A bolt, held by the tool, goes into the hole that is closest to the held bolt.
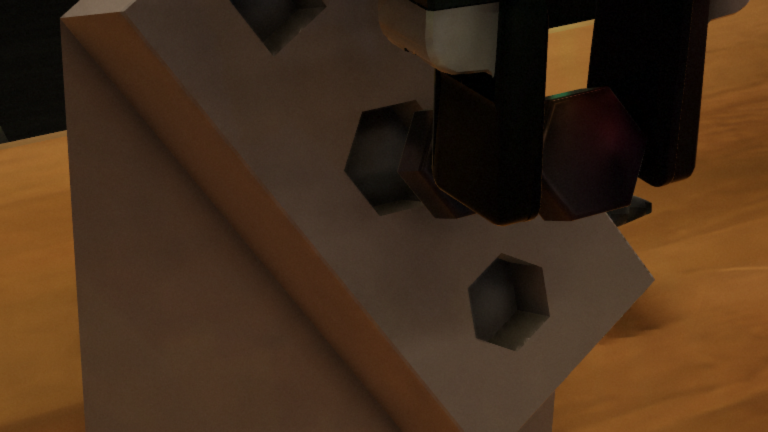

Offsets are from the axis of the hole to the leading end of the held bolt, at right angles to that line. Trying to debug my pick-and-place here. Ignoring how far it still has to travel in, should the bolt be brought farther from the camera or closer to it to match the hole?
Closer
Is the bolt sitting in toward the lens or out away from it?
out
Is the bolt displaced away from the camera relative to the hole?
Yes
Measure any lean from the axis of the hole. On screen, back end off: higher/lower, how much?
Higher, 3°
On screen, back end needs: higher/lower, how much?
Lower, 3°
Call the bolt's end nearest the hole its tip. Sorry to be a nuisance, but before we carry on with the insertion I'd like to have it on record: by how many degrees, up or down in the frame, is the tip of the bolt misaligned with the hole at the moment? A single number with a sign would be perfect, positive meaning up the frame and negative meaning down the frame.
-3°
